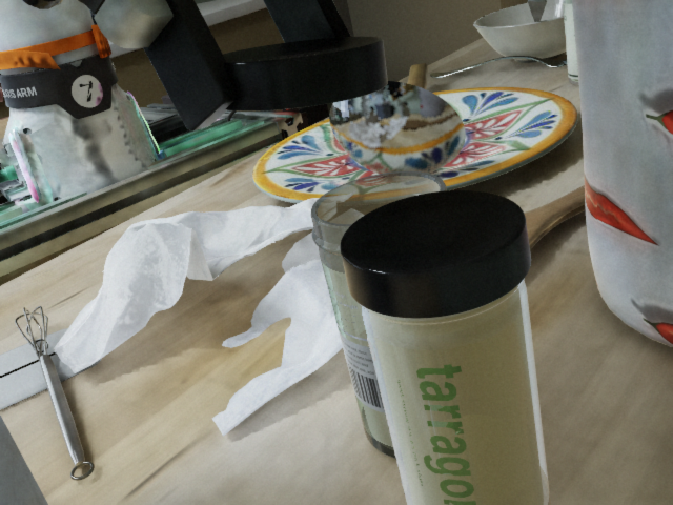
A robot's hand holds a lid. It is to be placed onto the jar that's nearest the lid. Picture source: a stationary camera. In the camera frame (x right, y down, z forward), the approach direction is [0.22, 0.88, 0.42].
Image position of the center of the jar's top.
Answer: (377, 196)

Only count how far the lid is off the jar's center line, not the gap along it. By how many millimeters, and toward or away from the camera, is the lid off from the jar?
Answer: 12 mm toward the camera.

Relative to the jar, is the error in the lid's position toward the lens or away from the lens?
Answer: Toward the lens

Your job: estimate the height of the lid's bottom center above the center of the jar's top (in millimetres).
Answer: 42

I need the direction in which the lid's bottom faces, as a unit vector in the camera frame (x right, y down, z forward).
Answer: [0.11, 0.92, 0.37]

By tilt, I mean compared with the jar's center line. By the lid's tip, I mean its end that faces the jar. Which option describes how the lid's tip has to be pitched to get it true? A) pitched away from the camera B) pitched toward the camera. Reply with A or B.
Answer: A

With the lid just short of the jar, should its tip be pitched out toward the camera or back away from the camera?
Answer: Back away from the camera

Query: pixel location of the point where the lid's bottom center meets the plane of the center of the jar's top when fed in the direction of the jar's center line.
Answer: (331, 220)

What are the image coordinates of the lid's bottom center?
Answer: (300, 92)
